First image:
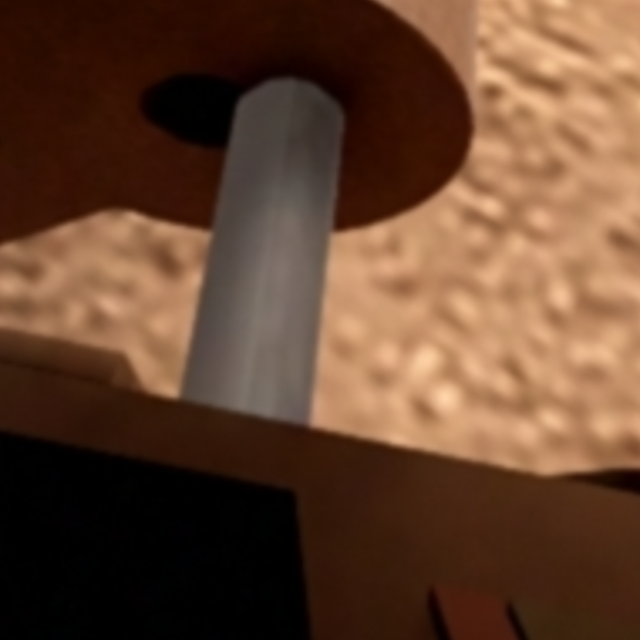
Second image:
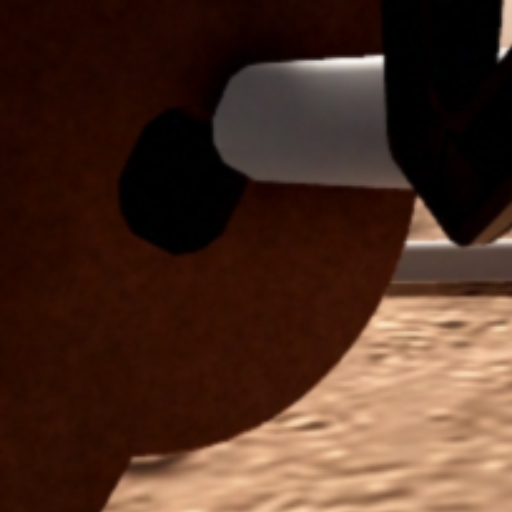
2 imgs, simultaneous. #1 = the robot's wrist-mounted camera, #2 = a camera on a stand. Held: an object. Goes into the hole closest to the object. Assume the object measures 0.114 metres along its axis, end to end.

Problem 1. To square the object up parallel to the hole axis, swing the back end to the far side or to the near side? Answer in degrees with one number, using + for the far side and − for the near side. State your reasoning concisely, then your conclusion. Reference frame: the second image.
Leading end at (261, 122)
20 mm back along its center line: (356, 122)
If it were straight, that would be at (358, 149)
The difference has a component of 9.1 px to the near side
At about 8.12 px/mm, that's 9.1 / 8.12 = 1.1 mm
Its back end leans asin(1.1 / 20) = 3° that way, so its leading end points to the far side
=> 3
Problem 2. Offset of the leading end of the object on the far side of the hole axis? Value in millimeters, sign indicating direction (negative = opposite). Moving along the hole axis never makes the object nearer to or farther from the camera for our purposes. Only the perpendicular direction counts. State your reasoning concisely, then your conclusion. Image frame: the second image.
The second image: leading end at (261, 122), hole at (184, 181)
The first image: leading end at (289, 114), hole at (205, 112)
Let g be the gap along the axis, d the offset away from the second image's camera, and s the offset downward in the second image
s ≈ -8.7 mm
In the second image it looks 6.0 mm out along the axis: 0.49 g + 0.87 d + 0.04 s = 6.0
In the first image it looks -1.7 mm out along the axis: 0.87 g + 0.2 d + 0.45 s = -1.7
Solving: g = 1.0 mm, d = 6.7 mm
=> 6.7
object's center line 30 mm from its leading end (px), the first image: (250, 374)
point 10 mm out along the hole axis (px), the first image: (187, 191)
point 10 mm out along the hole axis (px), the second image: (228, 196)
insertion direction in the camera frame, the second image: [-0.49, -0.30, 0.82]
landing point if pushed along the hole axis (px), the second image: (257, 121)
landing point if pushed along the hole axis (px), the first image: (290, 107)
